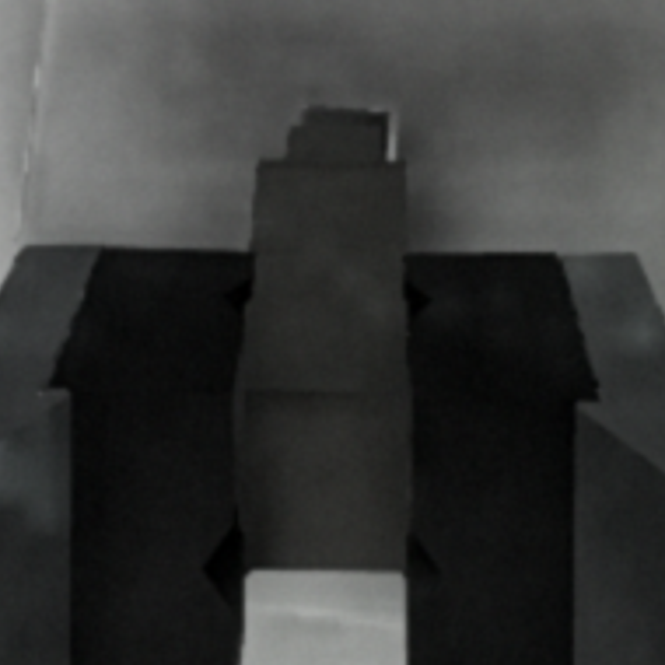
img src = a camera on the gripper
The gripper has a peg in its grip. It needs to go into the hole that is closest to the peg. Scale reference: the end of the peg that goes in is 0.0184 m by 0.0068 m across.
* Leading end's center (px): (335, 250)
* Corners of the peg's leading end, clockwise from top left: (289, 125), (381, 125), (382, 376), (290, 375)
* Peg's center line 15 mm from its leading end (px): (329, 367)
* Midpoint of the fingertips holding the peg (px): (330, 347)
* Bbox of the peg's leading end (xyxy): [289, 125, 382, 376]
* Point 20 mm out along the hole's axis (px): (342, 321)

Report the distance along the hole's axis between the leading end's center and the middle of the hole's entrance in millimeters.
Can't tell exactly when looking along the axis: about 2 to 14 mm. A side view would settle it.
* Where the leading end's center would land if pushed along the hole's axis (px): (335, 239)

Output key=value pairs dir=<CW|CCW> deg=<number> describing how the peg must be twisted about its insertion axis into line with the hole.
dir=CW deg=4

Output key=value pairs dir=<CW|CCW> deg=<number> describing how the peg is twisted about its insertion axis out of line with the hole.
dir=CCW deg=4

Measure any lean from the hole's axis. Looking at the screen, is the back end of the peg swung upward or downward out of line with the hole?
downward

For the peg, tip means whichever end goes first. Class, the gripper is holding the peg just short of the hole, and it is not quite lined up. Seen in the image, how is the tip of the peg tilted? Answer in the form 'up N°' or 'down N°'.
up 13°

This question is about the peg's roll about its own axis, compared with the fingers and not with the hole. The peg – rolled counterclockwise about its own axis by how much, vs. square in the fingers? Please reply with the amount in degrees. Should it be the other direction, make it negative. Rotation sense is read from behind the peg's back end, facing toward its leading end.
0

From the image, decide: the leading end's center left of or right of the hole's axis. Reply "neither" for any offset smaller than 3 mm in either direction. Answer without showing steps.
neither

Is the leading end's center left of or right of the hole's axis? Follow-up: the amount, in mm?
0.4 mm left

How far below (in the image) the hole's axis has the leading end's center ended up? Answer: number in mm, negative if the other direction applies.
-0.3
